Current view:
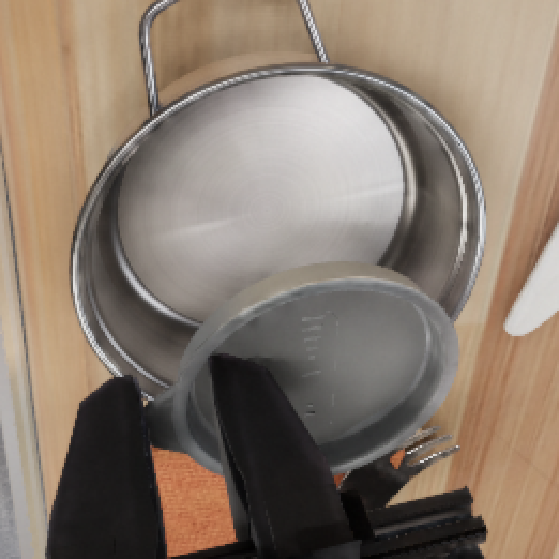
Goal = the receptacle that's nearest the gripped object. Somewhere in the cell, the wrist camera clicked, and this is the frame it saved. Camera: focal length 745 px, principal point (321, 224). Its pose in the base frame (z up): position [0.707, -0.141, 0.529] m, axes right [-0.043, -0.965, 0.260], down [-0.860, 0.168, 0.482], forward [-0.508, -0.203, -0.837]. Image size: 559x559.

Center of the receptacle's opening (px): (293, 271)
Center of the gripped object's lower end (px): (312, 365)
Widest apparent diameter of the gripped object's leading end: 272 px
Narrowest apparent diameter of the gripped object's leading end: 178 px
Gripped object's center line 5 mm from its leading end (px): (317, 382)
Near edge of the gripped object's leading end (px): (272, 273)
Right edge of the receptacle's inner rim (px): (477, 195)
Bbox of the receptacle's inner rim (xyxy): [81, 74, 479, 421]
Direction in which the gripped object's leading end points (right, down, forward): [-0.26, -0.59, 0.77]
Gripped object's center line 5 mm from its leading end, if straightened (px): (317, 380)
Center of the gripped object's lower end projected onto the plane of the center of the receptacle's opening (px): (297, 328)
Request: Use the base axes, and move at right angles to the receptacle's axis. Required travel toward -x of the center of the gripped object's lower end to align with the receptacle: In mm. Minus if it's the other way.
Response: -16.6
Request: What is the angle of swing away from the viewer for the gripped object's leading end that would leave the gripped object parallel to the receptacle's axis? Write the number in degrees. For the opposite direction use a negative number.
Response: 7
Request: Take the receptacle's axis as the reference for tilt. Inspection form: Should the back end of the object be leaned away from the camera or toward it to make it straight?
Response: The back end should be leaned 7° toward the camera.
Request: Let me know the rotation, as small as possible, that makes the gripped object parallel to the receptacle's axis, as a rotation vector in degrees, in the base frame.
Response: [0, 7, 0]
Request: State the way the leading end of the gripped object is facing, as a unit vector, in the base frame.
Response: [0.13, 0.00, -0.99]
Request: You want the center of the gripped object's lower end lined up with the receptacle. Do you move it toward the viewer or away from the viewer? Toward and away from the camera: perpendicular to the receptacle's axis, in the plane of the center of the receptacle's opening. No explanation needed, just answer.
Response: Toward
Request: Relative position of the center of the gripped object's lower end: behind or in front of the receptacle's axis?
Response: Behind
